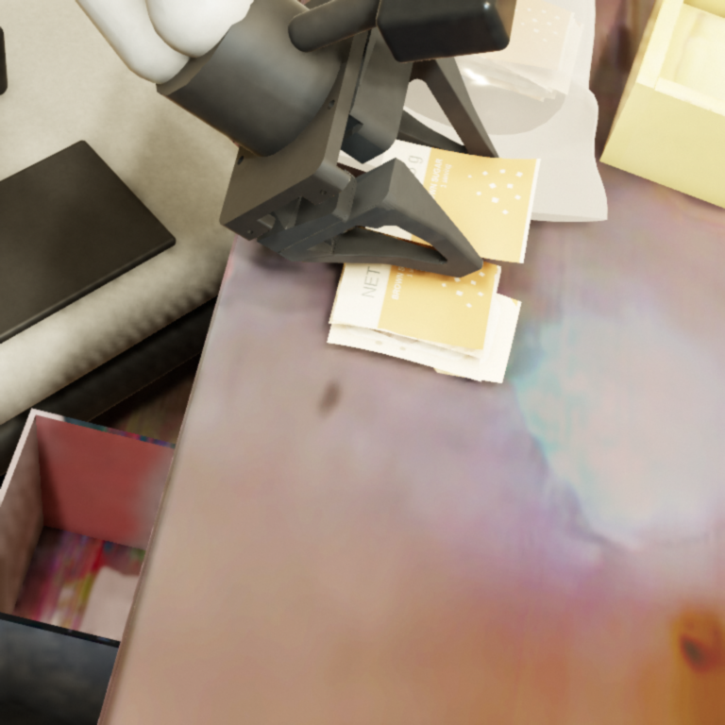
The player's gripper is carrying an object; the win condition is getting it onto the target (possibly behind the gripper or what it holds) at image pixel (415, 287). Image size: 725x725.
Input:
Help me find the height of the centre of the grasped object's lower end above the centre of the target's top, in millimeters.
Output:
21.9 mm
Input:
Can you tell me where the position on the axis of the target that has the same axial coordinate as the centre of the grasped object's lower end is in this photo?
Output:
(425, 256)
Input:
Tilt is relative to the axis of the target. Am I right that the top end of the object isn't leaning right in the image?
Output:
Yes
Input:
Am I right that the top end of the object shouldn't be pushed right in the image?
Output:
No
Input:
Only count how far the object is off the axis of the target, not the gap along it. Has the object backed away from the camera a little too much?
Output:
Yes
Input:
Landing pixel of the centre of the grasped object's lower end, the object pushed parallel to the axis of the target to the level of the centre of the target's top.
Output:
(441, 240)
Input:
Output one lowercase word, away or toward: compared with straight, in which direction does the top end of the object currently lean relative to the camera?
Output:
toward
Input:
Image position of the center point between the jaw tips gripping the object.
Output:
(481, 219)
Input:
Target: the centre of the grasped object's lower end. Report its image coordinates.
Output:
(451, 208)
